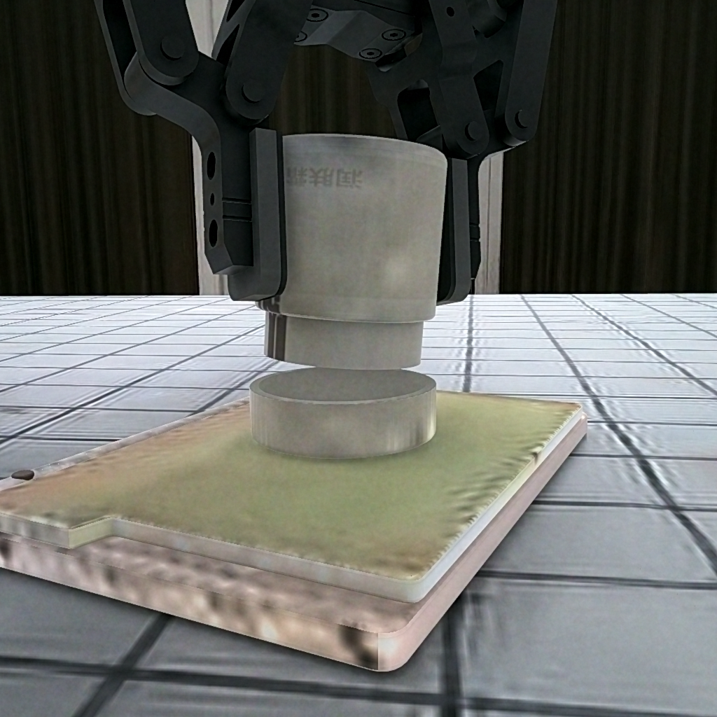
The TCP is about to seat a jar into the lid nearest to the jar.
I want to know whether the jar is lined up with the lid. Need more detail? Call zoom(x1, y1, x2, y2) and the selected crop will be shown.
zoom(70, 40, 450, 420)
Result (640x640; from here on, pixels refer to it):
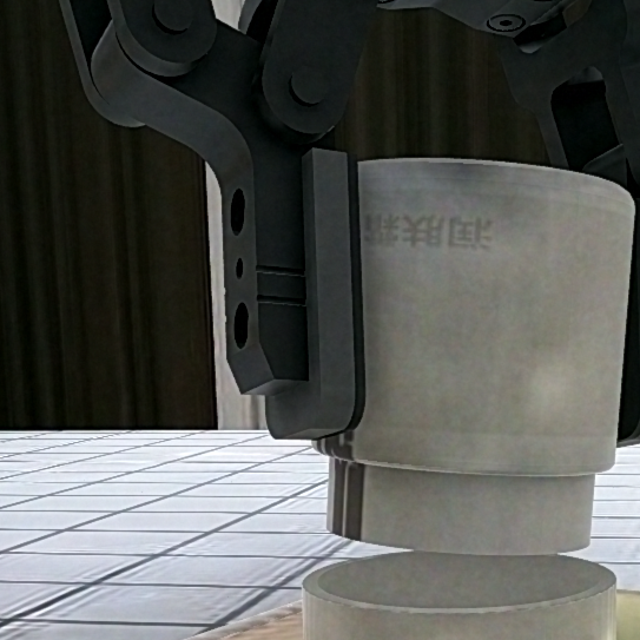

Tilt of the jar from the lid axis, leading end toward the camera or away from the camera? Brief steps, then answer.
If it were straight, the jar would be seen about 80° from end-on
It's seen about 82° from end-on
Its rear end leans 82 - 80 = 2° away from the camera, so its leading end points toward the camera
=> toward

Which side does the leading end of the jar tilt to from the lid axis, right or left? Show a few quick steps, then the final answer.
Leading end at [458, 533]
50 mm back along its center line: [478, 209]
If it were straight, that would be at [453, 208]
The difference has a component of 25.6 px right
At about 6.57 px/mm, that's 25.6 / 6.57 = 3.9 mm
Its rear end leans asin(3.9 / 50) = 4° that way, so its leading end points left
=> left

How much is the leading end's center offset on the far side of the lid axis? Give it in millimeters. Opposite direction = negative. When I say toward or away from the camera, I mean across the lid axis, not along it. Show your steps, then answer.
Leading end at [458, 533], lid at [459, 576]
Gap along the axis ≈ 4.6 mm
Pushed straight in, it lands at [458, 561]
Its miss has a component of 14.6 px away from the camera
Scale that way ≈ 1.27 px/mm
Offset = 14.6 / 1.27 = 11.5 mm
=> +11.5

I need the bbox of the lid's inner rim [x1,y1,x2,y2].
[316, 550, 601, 608]

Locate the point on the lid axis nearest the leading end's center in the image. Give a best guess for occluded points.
[459, 546]

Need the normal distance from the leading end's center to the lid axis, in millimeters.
11.5
